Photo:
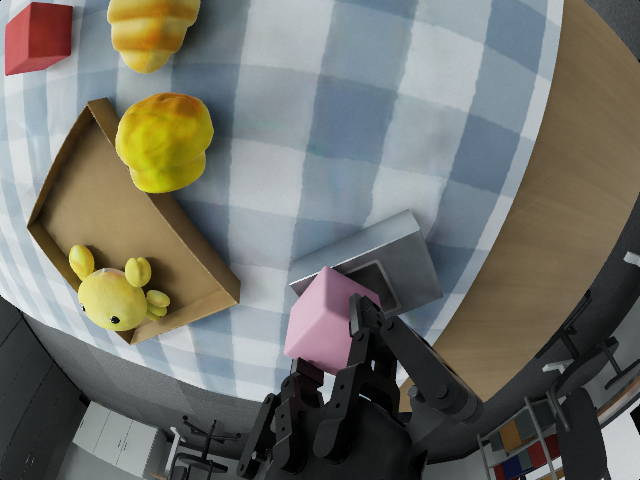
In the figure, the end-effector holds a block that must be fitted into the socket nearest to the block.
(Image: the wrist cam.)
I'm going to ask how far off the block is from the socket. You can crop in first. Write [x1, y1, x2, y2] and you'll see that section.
[210, 220, 420, 430]
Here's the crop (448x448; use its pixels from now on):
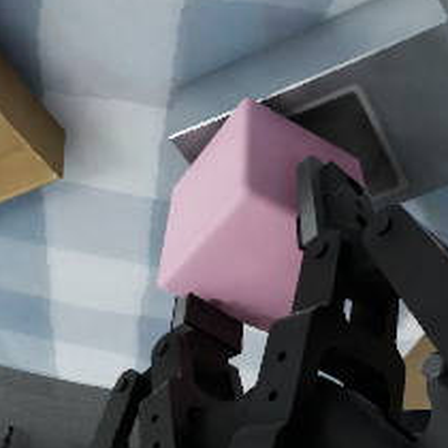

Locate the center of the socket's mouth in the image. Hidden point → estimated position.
x=315, y=166

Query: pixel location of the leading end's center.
x=265, y=174

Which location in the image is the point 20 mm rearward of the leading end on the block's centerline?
x=266, y=211

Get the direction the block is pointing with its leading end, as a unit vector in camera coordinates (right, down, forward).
[0.03, -0.42, 0.90]

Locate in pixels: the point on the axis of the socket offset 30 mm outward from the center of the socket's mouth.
x=322, y=229

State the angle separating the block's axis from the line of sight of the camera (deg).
38

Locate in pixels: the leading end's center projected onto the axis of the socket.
x=316, y=173

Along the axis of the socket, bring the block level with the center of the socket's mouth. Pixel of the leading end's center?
x=265, y=167

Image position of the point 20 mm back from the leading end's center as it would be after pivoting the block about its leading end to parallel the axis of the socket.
x=266, y=215

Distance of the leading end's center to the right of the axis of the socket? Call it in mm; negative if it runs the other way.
-18.1

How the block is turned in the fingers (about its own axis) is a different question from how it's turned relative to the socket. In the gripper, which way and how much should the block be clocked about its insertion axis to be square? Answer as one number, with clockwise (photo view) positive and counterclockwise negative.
10°

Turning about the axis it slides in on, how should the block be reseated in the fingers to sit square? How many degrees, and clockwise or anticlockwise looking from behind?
10 degrees clockwise

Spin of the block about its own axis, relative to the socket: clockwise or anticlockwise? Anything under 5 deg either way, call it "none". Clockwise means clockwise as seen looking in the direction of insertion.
Anticlockwise

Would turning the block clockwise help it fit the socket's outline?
Yes.

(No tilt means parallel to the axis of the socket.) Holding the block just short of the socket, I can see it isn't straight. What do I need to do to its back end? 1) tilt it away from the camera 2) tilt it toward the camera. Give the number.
1

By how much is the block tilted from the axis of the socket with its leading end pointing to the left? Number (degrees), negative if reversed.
1
